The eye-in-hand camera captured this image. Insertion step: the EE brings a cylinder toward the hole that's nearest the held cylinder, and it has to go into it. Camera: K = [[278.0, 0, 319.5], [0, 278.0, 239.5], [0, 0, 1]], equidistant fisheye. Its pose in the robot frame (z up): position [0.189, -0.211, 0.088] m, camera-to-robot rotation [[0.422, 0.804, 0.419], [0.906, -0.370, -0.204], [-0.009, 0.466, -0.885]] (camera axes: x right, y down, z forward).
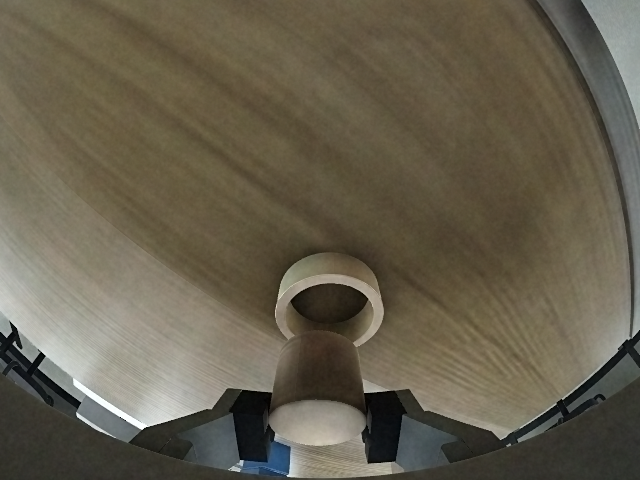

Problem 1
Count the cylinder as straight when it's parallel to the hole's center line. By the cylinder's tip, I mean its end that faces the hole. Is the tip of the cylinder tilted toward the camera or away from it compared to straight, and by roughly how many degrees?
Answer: Away from the camera, 6°

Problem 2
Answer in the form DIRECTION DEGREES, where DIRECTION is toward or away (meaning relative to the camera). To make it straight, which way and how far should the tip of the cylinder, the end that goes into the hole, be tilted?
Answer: toward 6

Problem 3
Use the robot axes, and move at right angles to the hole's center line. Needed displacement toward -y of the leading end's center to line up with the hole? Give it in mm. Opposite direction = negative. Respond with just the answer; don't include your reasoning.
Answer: -8.0

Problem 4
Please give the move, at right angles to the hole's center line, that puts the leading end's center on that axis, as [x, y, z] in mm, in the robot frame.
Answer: [-8.1, 8.0, 0.0]

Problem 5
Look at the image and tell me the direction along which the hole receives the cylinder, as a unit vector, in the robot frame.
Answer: [0.00, 0.00, -1.00]

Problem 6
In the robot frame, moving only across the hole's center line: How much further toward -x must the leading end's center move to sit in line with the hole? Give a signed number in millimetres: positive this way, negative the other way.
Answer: 8.1

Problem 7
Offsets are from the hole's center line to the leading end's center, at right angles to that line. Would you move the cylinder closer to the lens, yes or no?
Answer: Yes

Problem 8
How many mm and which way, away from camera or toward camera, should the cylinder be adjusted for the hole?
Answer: 10.7 mm toward the camera.

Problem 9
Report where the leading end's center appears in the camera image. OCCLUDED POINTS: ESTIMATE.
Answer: (319, 358)

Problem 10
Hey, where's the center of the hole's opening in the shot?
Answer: (329, 318)

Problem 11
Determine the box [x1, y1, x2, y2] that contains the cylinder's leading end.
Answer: [279, 329, 358, 382]

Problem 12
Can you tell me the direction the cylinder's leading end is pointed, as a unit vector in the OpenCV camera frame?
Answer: [0.01, -0.37, 0.93]

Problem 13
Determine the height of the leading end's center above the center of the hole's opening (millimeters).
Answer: 10.4 mm

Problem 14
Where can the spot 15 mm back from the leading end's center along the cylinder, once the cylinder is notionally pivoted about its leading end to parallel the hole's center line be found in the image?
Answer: (318, 393)

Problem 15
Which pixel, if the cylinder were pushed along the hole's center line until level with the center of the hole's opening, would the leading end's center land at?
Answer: (319, 338)

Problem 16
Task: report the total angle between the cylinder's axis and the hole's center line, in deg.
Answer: 6°
